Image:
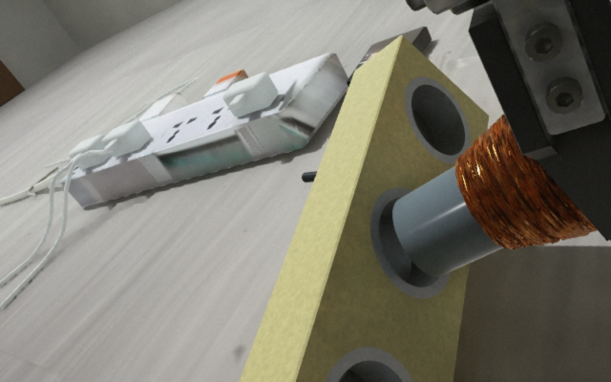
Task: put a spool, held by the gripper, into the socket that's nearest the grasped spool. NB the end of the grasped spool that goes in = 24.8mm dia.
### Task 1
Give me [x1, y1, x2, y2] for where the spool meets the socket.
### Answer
[360, 150, 590, 380]
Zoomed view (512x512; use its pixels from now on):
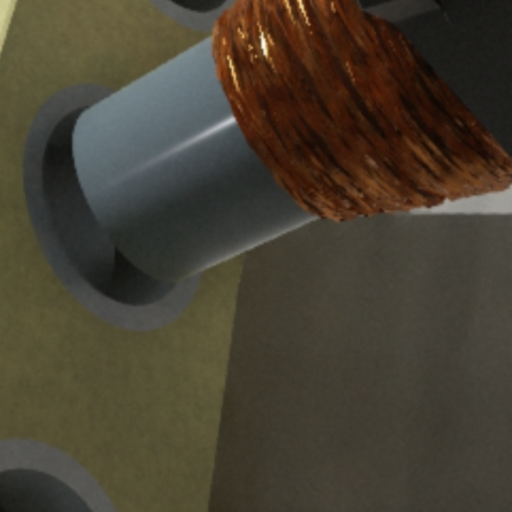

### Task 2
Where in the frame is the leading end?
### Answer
(136, 192)

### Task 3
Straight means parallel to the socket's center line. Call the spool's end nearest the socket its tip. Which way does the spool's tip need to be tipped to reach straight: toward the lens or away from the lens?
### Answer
Away from the lens, by 10.9°.

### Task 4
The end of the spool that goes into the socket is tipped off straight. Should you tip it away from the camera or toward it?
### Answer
away

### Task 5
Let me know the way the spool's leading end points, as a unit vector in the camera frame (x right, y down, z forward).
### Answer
[-0.66, 0.46, 0.59]

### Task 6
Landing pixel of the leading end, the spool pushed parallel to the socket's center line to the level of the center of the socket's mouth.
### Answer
(115, 199)

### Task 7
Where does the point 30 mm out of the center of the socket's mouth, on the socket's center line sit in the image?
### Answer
(312, 133)

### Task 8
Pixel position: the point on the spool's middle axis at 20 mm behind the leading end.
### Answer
(269, 123)

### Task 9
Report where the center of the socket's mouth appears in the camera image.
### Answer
(118, 203)

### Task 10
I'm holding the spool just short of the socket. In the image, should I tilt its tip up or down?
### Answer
Up

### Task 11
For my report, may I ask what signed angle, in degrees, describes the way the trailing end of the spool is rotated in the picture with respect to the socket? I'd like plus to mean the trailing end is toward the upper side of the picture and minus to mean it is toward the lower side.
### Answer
+6.7°

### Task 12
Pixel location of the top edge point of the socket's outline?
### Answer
(81, 107)

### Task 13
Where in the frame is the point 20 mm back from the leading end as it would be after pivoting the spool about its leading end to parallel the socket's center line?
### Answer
(263, 146)

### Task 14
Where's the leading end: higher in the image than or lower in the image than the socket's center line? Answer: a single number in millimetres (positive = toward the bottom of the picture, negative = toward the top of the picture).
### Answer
-1

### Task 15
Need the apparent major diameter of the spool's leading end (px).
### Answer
195 px

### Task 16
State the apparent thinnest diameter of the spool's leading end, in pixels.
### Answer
91 px
